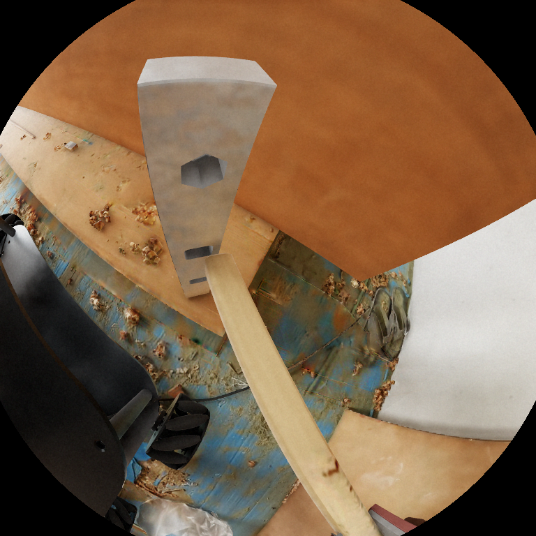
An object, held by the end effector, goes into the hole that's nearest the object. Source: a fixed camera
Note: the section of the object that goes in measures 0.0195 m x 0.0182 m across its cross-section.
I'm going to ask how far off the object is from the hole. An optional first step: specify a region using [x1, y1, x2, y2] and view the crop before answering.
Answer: [150, 220, 300, 370]
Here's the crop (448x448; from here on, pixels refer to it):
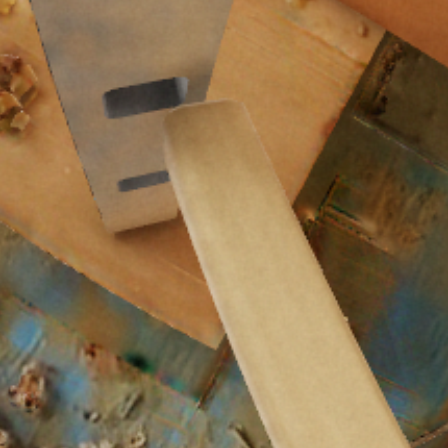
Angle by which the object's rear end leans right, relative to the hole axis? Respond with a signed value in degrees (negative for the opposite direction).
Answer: 4
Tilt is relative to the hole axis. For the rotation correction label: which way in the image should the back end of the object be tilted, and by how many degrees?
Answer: Left, 4°
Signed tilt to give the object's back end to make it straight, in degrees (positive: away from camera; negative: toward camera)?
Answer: +27°
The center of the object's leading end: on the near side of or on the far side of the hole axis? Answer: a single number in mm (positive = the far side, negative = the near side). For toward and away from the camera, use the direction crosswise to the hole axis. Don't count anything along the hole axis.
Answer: 2
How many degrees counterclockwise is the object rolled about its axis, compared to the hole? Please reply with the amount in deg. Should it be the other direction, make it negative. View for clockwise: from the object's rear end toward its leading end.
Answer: -3
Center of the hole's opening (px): (145, 98)
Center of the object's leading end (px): (201, 125)
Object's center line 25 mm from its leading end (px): (233, 207)
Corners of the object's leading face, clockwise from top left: (163, 105), (239, 93), (235, 144), (164, 157)
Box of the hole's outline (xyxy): [100, 74, 190, 120]
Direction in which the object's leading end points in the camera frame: [-0.42, -0.69, 0.58]
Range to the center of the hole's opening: 14.6 cm
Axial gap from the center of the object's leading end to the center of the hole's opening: 9 mm
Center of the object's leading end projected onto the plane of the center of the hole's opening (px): (192, 90)
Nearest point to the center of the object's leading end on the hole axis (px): (153, 135)
